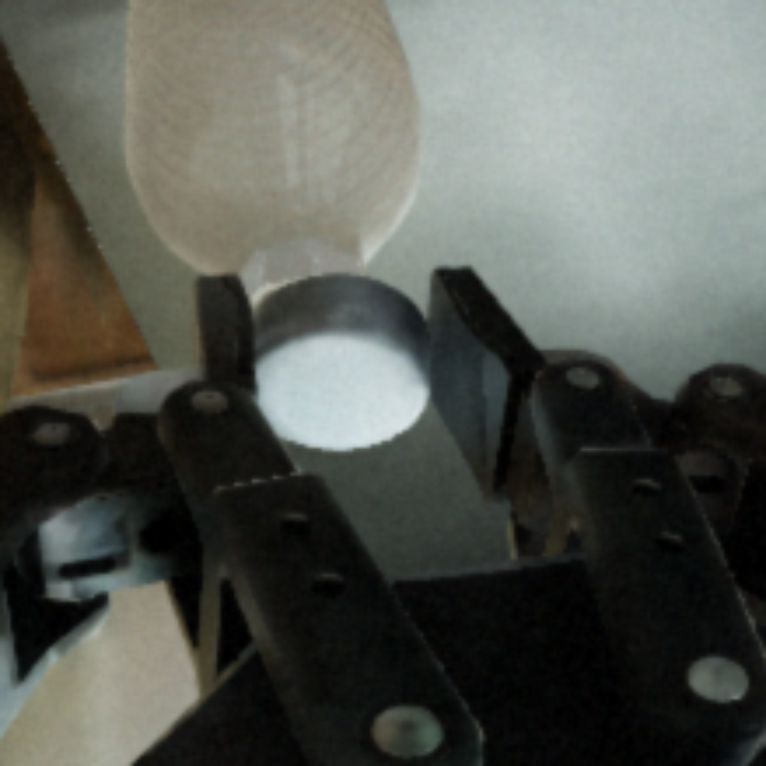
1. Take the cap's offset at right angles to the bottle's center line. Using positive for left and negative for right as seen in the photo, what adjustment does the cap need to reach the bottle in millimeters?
+5.6 mm

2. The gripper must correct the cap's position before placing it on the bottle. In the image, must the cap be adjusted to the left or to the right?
To the left

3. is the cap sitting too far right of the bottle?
yes

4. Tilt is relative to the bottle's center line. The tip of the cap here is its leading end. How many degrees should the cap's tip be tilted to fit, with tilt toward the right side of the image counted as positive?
-11.1°

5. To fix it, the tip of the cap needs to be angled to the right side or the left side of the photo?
It needs to be angled to the left side.

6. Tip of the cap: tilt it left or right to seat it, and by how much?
Left by 11.1°
